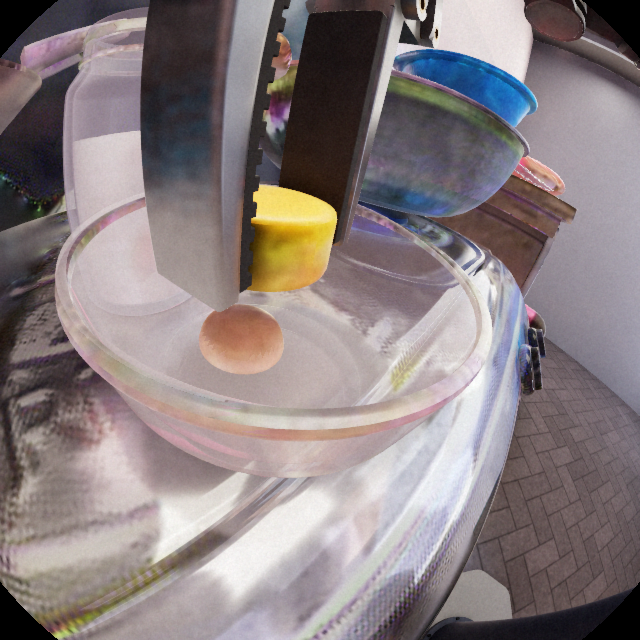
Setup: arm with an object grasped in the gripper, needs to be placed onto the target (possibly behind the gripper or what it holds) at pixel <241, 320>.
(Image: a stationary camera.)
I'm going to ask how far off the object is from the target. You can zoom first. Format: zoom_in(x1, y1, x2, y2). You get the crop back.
zoom_in(140, 150, 390, 400)
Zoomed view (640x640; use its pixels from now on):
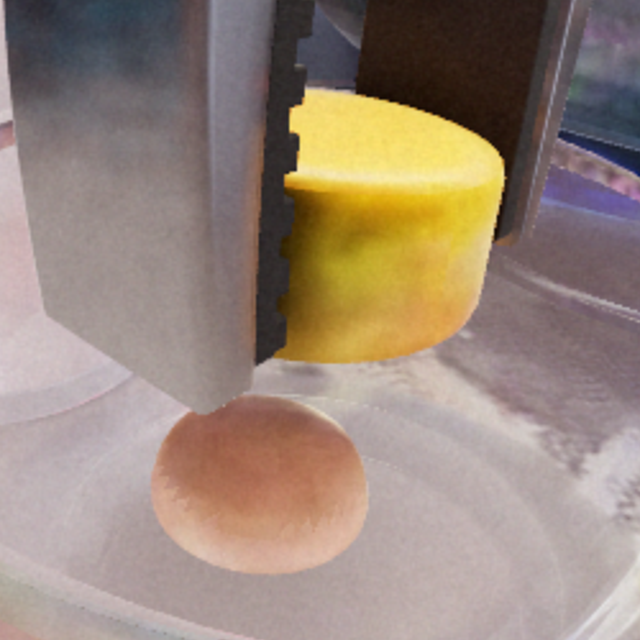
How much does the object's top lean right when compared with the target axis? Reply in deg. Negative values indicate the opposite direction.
0.4
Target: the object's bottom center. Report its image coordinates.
(311, 273)
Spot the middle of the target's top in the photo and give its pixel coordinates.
(260, 435)
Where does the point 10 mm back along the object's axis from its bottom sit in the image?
(325, 172)
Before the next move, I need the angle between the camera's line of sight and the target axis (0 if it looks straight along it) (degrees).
51.4 deg
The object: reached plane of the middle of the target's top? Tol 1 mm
no
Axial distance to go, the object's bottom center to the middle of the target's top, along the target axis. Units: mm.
19.2 mm
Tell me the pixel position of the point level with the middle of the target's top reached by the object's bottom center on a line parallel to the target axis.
(294, 435)
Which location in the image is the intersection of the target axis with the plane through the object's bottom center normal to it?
(272, 272)
